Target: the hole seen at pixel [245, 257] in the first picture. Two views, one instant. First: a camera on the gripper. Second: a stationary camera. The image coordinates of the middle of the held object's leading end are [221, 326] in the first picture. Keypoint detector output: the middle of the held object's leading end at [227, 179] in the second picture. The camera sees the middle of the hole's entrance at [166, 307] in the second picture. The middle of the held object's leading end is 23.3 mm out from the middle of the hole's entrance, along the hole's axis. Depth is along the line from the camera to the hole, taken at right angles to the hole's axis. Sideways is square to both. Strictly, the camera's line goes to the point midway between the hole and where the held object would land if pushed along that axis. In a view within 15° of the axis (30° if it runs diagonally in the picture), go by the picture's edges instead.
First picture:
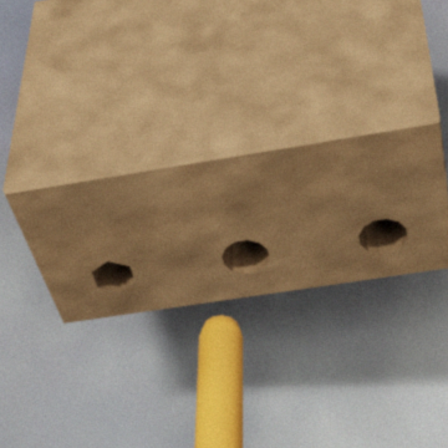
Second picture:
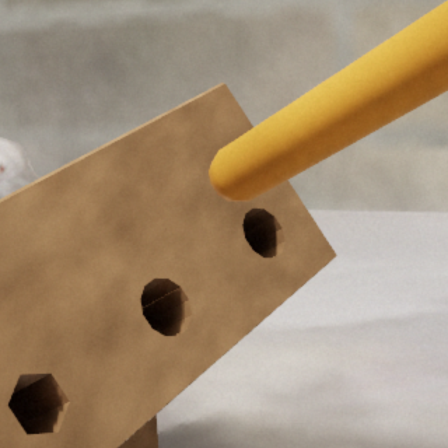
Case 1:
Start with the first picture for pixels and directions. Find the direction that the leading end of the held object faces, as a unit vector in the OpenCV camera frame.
[0.03, -0.77, 0.64]
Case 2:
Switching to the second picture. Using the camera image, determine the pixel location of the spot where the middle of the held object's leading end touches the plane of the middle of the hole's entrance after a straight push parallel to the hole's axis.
[115, 252]
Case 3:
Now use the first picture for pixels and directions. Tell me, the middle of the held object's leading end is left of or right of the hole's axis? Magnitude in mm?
left, 3.9 mm
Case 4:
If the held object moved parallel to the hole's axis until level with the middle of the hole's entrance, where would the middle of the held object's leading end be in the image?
[221, 219]
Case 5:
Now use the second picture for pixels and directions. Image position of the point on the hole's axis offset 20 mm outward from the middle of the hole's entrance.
[265, 253]
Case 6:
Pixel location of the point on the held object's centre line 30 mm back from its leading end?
[439, 51]
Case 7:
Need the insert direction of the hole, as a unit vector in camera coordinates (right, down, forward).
[-0.60, 0.37, 0.71]
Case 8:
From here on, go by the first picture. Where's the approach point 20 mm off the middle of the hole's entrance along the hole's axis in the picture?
[246, 347]
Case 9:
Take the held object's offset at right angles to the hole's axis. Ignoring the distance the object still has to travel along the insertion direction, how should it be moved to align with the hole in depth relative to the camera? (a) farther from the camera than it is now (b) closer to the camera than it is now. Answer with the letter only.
a
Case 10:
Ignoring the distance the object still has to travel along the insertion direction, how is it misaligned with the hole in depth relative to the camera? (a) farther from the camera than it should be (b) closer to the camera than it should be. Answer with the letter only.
b
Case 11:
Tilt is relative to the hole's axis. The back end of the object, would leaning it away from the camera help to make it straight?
No
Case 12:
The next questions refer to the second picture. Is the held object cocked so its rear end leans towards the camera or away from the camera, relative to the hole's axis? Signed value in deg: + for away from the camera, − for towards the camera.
-1
